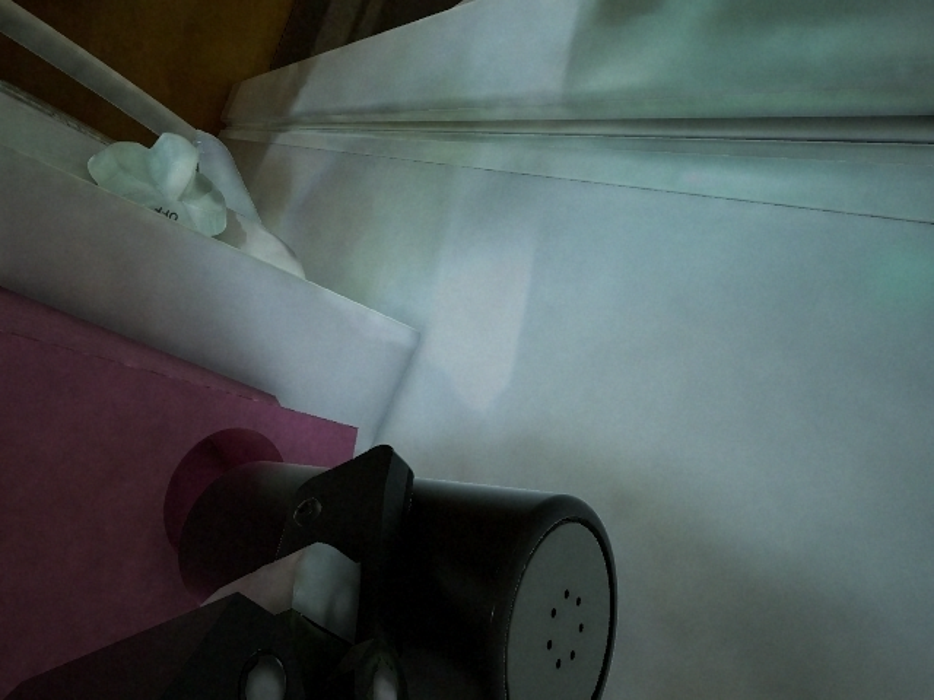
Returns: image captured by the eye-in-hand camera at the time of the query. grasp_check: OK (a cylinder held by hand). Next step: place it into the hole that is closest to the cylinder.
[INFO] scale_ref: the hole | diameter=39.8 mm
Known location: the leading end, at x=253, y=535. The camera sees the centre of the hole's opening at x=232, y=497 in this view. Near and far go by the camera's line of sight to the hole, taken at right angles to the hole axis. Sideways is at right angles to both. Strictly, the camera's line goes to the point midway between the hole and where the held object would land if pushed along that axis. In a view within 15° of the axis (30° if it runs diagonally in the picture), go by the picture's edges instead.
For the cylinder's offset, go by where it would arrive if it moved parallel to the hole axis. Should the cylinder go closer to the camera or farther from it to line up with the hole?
Farther
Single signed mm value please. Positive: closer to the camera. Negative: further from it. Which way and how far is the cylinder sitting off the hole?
5.4
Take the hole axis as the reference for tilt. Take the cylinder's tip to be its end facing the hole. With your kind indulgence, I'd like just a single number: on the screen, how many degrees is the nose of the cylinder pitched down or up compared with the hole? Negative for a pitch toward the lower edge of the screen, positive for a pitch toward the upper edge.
+2°
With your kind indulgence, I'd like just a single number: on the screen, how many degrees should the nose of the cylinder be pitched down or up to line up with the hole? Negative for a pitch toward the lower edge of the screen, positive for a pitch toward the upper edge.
-2°
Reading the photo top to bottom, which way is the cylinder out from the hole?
Toward the bottom
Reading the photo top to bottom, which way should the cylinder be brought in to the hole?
Toward the top
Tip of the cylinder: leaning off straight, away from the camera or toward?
Away
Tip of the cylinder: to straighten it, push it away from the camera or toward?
Toward
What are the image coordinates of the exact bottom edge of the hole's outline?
x=208, y=570
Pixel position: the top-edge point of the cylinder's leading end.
x=277, y=462
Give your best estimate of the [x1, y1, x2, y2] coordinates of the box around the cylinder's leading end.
[177, 460, 315, 615]
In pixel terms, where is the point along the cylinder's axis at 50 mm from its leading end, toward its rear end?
x=387, y=575
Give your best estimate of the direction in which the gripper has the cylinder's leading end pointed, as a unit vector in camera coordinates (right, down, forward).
[-0.77, 0.05, 0.63]
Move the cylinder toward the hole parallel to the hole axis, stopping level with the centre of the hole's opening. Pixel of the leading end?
x=205, y=525
